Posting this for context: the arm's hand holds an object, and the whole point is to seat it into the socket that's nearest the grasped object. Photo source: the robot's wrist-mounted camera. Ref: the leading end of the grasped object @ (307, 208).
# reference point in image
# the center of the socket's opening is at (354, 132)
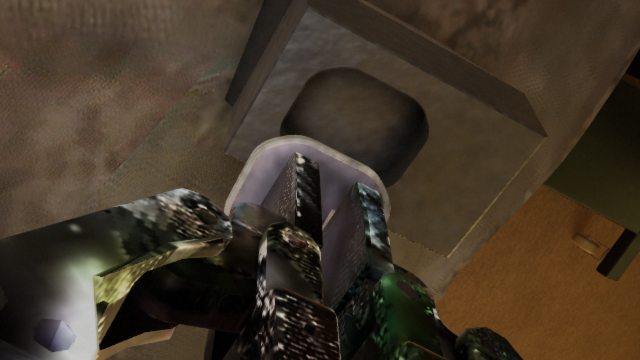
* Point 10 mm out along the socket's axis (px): (355, 148)
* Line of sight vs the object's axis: 22.4°
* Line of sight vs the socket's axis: 28.1°
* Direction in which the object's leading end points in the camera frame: [-0.11, -0.33, 0.94]
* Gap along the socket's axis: 38.4 mm
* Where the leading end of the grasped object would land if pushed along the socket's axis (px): (308, 138)

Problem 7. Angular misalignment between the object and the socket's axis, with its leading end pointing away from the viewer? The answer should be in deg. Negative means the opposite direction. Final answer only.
11.7

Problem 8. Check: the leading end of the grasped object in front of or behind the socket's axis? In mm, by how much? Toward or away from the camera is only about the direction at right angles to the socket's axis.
Behind, 1.5 mm

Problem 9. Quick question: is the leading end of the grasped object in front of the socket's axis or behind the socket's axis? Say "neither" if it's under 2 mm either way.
neither

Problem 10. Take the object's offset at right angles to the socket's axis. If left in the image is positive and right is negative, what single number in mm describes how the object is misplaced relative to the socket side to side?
+14.1 mm

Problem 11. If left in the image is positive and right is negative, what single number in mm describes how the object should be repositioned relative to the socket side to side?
-14.1 mm
